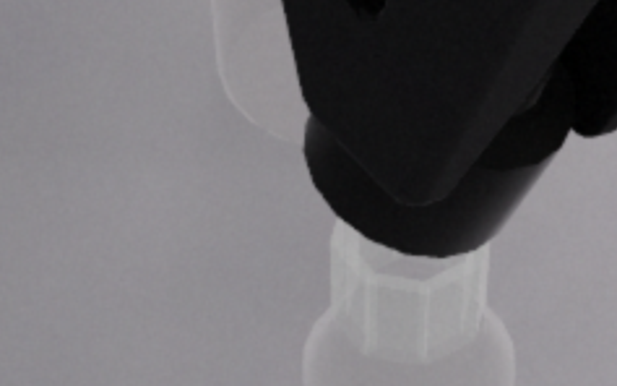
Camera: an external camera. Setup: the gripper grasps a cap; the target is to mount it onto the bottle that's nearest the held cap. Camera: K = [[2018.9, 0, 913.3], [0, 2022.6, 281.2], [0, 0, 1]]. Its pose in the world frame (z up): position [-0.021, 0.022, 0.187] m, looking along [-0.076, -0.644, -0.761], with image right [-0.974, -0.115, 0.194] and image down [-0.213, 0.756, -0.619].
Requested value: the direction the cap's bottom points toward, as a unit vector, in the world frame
[0.36, 0.02, -0.93]
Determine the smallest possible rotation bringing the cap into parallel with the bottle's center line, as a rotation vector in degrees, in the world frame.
[-1, 21, 0]
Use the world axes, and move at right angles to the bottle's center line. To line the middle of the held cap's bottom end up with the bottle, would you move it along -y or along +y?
-y
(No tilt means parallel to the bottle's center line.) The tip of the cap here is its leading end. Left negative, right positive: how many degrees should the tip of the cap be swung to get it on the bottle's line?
20.7°
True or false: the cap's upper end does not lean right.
false
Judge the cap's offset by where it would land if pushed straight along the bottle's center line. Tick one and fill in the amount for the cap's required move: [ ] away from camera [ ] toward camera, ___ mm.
Away from camera, 2 mm
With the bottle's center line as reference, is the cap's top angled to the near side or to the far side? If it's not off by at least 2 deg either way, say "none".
near side
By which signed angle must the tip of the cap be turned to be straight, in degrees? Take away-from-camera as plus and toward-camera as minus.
-4.5°
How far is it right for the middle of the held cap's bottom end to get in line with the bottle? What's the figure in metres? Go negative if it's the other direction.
0.000
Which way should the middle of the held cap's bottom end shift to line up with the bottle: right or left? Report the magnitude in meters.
0.000 m
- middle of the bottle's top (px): (412, 231)
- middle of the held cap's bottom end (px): (410, 165)
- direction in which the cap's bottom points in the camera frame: [-0.53, 0.52, 0.67]
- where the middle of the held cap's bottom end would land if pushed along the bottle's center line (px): (410, 251)
